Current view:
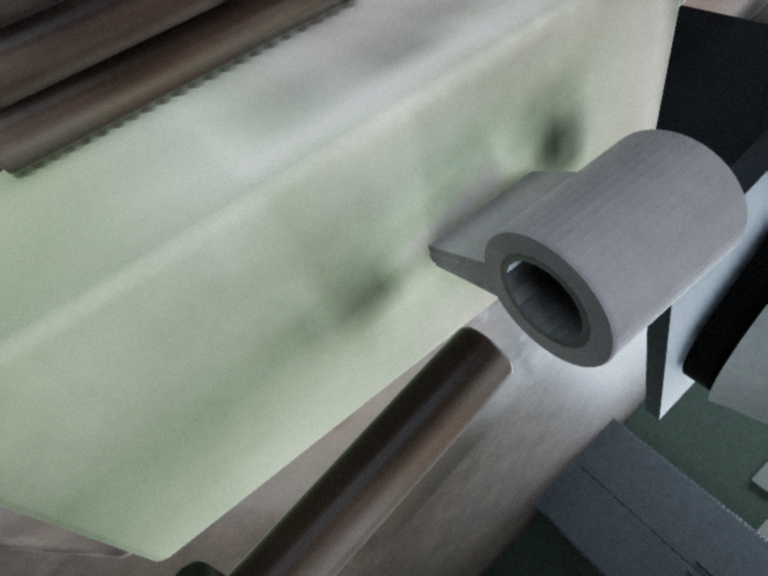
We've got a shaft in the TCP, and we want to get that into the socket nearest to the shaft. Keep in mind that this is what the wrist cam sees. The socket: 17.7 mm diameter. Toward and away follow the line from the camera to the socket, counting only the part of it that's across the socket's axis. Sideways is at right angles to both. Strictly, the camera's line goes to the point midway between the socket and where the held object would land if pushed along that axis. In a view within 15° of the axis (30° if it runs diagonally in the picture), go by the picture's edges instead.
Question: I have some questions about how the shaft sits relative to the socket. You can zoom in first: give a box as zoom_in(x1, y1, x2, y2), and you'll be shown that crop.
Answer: zoom_in(240, 150, 620, 530)
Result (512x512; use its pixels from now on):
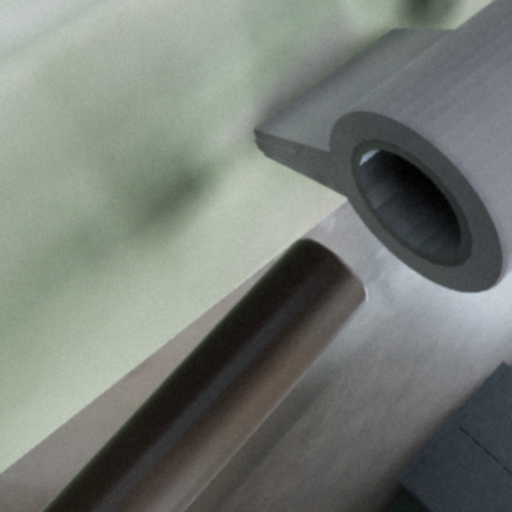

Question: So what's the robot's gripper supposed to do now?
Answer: Swing the shaft's back end 8° toward the top of the picture and 5° toward the viewer, pivoting on its leading end. Then slide it straight in.

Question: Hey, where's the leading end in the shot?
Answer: (334, 266)

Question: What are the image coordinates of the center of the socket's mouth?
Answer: (407, 204)

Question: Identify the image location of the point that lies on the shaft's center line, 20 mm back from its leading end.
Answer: (230, 381)

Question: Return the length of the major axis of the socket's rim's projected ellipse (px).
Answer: 133

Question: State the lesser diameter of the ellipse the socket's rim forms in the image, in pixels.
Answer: 62

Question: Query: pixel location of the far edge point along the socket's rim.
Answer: (385, 222)

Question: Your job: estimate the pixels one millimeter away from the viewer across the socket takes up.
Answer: 3.5

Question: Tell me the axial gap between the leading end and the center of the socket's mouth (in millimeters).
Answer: 14.0

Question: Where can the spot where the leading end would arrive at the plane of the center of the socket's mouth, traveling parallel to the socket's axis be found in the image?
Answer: (409, 205)
